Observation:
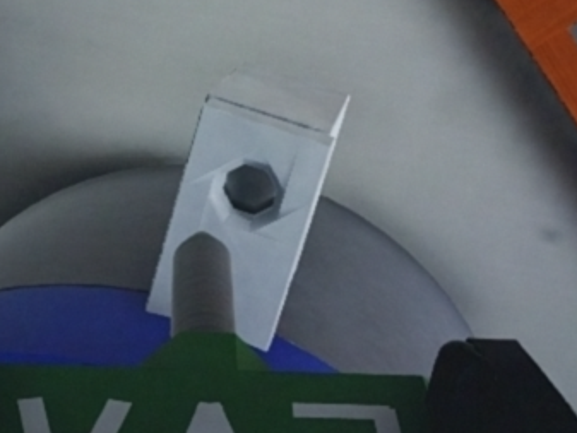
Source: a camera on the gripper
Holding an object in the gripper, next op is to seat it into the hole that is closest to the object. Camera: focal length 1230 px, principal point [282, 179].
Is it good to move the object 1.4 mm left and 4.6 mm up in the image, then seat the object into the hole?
No. That move goes the wrong way. Tilt the object's rear end 12° left and 10° up in the image, pivoting on its leading end. Move the object 1.4 mm left and 4.6 mm down in the image. Then guide it straight in.
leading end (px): [201, 239]
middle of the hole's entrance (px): [245, 195]
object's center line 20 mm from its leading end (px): [203, 341]
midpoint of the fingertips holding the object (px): [203, 413]
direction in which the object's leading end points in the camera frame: [-0.07, -0.42, 0.91]
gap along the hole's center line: 35.2 mm
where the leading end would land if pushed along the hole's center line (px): [255, 161]
